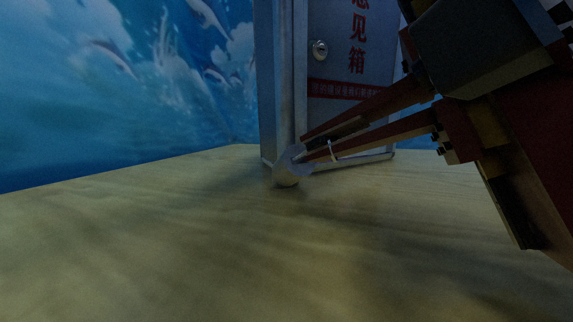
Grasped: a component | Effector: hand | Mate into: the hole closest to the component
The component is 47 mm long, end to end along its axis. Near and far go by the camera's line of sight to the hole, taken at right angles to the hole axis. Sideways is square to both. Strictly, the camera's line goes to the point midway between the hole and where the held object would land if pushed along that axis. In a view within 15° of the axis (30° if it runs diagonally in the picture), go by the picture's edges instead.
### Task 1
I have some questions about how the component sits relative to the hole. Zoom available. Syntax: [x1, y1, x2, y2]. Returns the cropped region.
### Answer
[270, 100, 370, 200]
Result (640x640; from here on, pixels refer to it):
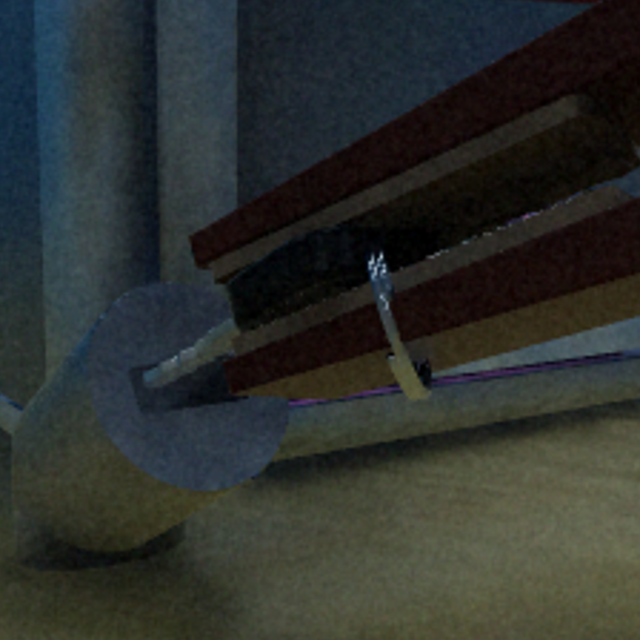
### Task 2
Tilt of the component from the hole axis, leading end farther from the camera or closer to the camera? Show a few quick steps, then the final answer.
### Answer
If it were straight, the component would be seen about 31° from end-on
It's seen about 40° from end-on
Its tail end leans 40 - 31 = 9° farther from the camera, so its leading end points closer to the camera
Answer: closer
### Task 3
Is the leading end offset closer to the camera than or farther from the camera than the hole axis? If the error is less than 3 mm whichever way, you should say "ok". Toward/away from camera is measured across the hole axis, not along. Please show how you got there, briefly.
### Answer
Leading end at (146, 383), hole at (191, 383)
Gap along the axis ≈ 2.6 mm
Pushed straight in, it lands at (139, 390)
Its miss has a component of 43.7 px closer to the camera
Scale that way ≈ 6.36 px/mm
Offset = 43.7 / 6.36 = 6.9 mm
Answer: closer
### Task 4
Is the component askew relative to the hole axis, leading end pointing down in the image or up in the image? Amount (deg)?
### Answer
up, 9°
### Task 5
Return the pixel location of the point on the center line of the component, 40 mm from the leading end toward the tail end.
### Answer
(369, 262)
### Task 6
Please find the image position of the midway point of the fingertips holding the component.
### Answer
(271, 320)
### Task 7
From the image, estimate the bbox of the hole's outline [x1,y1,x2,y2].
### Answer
[127, 352, 253, 415]
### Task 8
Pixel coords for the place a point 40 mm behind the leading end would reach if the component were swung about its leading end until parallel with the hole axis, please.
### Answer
(299, 241)
